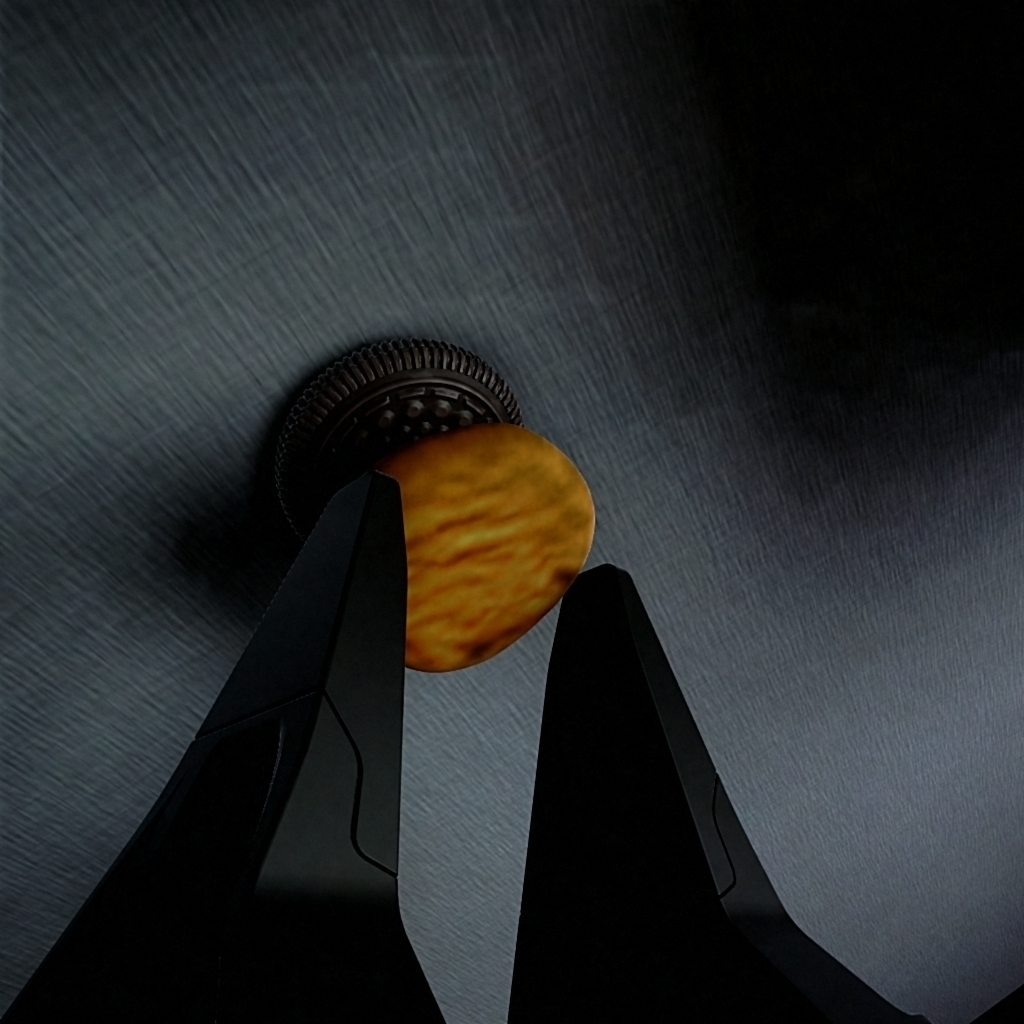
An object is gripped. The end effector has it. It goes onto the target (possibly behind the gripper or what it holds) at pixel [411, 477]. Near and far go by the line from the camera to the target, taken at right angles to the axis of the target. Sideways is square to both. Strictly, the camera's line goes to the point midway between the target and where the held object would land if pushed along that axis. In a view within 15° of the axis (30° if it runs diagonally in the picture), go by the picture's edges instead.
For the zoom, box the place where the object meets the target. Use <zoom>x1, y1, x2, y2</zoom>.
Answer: <zoom>130, 270, 600, 740</zoom>
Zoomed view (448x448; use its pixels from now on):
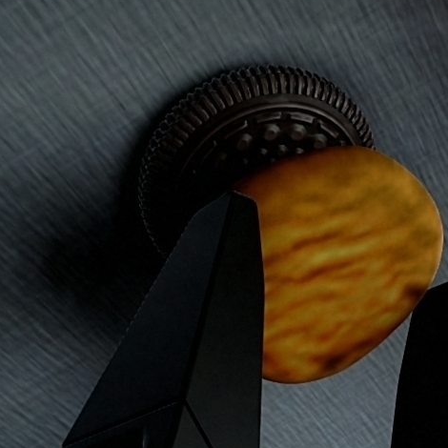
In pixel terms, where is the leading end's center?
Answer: (310, 260)
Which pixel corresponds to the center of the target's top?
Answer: (267, 198)
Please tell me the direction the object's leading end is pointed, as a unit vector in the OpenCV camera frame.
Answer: [-0.42, -0.52, 0.75]
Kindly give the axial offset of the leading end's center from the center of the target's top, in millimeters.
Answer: 17.1 mm
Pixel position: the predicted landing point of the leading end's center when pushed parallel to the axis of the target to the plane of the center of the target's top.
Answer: (276, 207)
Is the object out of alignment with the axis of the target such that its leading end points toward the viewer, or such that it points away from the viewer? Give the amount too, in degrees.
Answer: 0 degrees
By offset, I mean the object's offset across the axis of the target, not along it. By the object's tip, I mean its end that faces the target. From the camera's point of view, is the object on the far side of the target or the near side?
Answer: The far side
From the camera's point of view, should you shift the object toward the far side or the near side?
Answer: The near side
